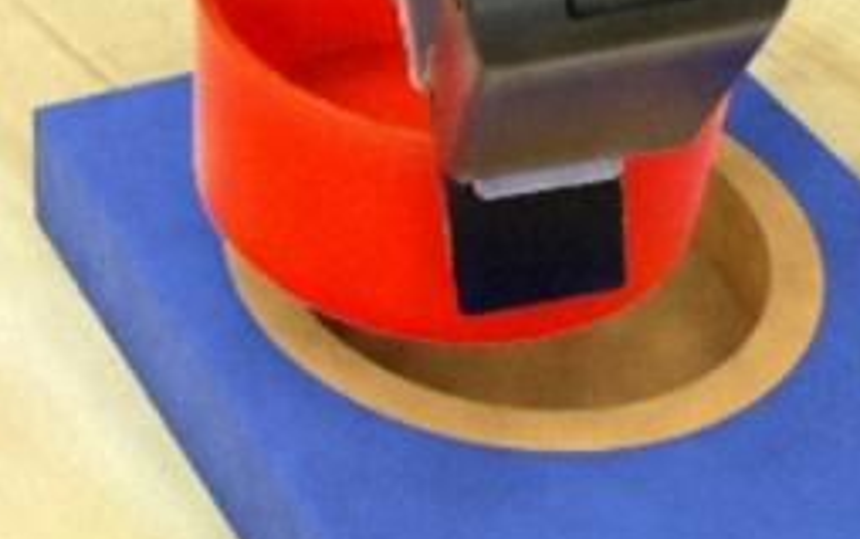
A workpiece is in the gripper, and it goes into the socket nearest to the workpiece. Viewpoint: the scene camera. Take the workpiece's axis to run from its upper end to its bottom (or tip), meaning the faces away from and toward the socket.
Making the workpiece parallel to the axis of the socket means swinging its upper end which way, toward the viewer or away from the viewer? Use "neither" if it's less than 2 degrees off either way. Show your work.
Bottom at (444, 187)
10 mm back along its center line: (452, 130)
If it were straight, that would be at (451, 130)
The difference has a component of 0.2 px away from the viewer
At about 4.29 px/mm, that's 0.2 / 4.29 = 0.0 mm
Its upper end leans asin(0.0 / 10) = 0° that way
Final answer: neither

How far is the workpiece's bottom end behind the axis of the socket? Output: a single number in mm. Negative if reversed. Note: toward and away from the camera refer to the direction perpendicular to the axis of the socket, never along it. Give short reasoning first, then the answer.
Bottom at (444, 187), socket at (524, 237)
Gap along the axis ≈ 10.4 mm
Pushed straight in, it lands at (437, 243)
Its miss has a component of 17.5 px toward the viewer
Scale that way ≈ 4.35 px/mm
Offset = 17.5 / 4.35 = 4.0 mm
Final answer: -4.0

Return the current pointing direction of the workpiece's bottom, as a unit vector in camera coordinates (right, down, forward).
[-0.10, 0.77, 0.63]

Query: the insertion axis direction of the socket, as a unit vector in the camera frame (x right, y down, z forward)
[-0.09, 0.77, 0.63]

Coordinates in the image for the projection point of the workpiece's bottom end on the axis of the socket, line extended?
(532, 181)
